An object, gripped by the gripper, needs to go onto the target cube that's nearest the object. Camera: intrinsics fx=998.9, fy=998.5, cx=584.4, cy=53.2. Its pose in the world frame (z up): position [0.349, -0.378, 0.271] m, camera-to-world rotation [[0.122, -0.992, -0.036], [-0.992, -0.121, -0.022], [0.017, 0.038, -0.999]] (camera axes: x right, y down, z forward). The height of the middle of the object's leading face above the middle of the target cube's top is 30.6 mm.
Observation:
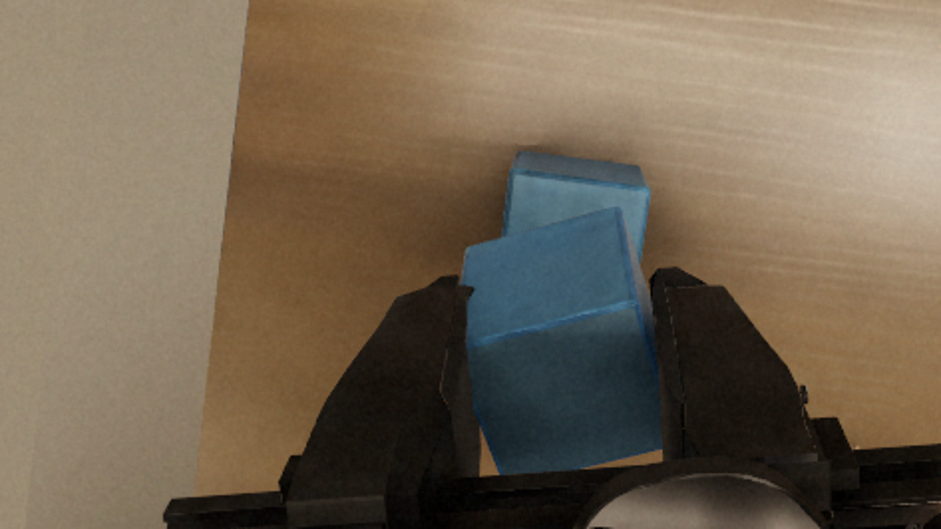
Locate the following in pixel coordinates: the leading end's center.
(563, 289)

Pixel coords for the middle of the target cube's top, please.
(571, 249)

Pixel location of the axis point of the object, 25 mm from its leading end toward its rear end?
(565, 384)

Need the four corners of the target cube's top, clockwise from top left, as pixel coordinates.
(508, 168), (652, 185), (634, 330), (491, 314)

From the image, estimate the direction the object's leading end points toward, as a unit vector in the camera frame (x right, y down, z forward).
[-0.03, -0.37, 0.93]

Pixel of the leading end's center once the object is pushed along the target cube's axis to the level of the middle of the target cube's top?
(564, 248)

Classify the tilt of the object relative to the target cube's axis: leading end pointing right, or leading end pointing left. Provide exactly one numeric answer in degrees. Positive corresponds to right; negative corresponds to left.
-1

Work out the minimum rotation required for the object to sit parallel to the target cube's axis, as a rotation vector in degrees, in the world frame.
[-3, 19, 0]

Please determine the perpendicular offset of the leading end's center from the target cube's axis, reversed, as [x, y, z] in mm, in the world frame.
[0.0, -1.6, 0.0]

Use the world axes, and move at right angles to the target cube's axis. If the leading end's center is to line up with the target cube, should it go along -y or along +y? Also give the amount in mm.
-y, 1.6 mm

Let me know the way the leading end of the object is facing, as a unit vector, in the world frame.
[0.32, 0.06, -0.94]

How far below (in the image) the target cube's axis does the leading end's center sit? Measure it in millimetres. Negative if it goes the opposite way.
-0.2

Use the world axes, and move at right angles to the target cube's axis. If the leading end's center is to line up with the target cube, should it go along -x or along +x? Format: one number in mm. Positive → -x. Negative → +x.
0.0

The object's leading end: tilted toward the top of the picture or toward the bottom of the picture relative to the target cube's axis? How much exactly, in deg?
up, 19°

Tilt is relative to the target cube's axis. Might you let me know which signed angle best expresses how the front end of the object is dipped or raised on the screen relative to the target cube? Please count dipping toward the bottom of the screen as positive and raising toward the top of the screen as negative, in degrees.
-19°

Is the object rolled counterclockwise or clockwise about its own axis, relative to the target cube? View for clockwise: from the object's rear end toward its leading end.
counterclockwise

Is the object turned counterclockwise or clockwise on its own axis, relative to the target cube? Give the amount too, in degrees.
counterclockwise, 23°

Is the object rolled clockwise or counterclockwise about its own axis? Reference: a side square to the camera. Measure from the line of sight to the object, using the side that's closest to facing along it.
counterclockwise

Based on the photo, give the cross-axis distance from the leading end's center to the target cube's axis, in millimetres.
1.6 mm
